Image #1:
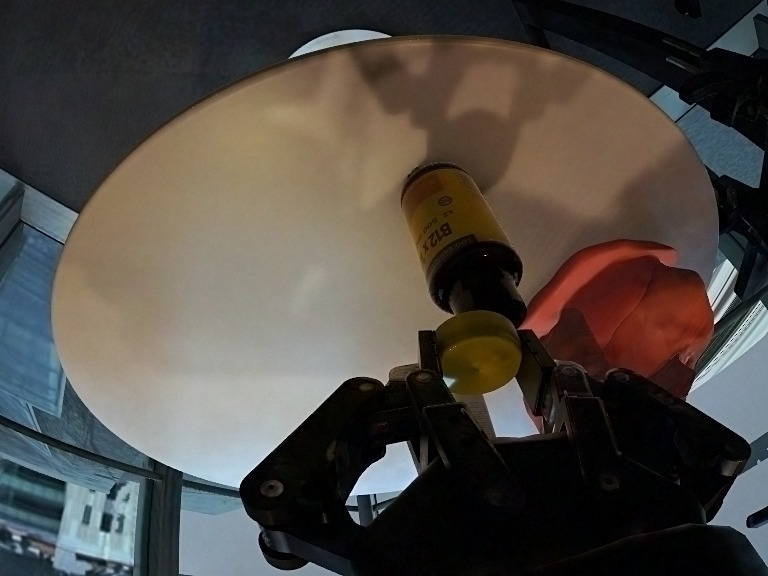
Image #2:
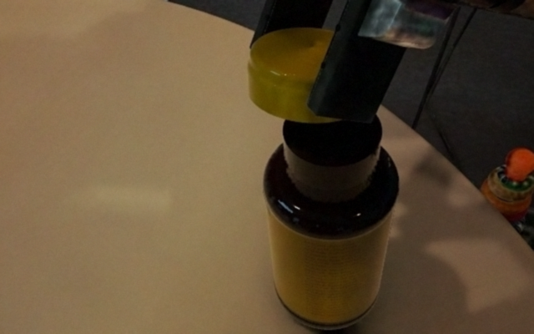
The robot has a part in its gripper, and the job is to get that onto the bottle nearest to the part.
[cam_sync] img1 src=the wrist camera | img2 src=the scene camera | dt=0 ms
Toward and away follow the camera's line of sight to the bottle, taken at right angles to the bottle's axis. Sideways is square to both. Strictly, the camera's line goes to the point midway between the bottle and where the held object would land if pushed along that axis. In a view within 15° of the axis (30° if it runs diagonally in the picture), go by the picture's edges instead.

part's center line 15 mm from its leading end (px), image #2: (311, 49)
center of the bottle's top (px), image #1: (494, 322)
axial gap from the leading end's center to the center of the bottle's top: 7.9 mm
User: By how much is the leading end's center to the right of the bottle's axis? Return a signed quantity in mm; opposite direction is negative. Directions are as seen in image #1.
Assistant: -12.6
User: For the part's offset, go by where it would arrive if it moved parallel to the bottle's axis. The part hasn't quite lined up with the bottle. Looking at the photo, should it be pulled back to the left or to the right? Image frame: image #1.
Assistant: It should be pulled back to the right.
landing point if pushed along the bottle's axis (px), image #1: (468, 330)
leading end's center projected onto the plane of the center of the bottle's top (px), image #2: (307, 108)
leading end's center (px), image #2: (307, 90)
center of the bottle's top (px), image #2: (332, 128)
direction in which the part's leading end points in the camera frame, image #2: [-0.04, 0.80, 0.60]
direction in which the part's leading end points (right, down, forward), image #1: [0.02, -0.60, 0.80]
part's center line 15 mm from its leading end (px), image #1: (478, 369)
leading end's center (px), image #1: (473, 344)
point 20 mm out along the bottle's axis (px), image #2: (333, 82)
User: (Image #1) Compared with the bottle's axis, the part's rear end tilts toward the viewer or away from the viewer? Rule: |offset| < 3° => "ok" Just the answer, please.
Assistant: toward
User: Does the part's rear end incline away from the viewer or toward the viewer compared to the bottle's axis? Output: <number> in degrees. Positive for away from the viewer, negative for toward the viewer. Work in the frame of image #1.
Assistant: -13
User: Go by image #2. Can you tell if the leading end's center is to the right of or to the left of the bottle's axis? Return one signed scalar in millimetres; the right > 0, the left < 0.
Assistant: -8.2
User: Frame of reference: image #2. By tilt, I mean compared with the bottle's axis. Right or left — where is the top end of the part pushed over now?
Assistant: It is pushed over to the right.
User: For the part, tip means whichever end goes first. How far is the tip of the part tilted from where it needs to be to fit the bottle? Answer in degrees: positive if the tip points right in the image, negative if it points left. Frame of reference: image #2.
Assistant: -5°
